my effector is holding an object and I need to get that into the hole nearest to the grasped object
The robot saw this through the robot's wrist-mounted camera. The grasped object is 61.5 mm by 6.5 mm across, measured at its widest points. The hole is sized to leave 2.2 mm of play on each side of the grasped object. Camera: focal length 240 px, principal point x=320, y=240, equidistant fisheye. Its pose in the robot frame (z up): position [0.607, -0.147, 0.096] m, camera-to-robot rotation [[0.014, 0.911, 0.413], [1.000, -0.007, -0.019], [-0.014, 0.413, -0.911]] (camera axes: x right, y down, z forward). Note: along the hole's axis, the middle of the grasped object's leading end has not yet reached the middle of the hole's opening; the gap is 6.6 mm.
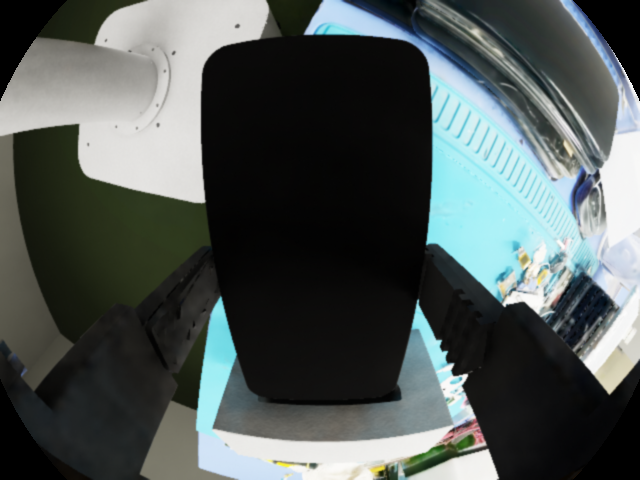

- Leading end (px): x=321, y=395
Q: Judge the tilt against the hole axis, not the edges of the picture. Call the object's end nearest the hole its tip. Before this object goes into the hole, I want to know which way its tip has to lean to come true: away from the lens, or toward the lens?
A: Away from the lens
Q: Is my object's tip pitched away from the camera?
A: No.
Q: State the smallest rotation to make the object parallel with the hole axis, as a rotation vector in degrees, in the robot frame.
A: [0, 6, 0]
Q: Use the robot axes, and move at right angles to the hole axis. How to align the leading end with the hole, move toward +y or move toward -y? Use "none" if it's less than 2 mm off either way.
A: +y
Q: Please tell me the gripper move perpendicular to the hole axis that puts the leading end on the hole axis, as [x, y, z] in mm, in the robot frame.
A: [-0.1, 3.4, -3.7]
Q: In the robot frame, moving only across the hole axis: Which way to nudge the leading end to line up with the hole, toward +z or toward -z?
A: -z
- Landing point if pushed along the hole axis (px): x=322, y=402
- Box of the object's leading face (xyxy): [257, 386, 386, 398]
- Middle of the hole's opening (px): x=329, y=395
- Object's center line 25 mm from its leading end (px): x=320, y=357
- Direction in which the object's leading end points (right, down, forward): [0.02, 0.95, 0.31]
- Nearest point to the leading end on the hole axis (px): x=329, y=388
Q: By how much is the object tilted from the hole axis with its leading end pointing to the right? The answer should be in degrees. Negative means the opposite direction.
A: -1
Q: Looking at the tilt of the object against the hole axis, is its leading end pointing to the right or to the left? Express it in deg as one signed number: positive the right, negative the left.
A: -1
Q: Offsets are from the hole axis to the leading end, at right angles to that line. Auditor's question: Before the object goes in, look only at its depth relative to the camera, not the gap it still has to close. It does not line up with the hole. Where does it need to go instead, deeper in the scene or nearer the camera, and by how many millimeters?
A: Deeper in the scene, 3.7 mm
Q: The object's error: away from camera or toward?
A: Toward the camera.
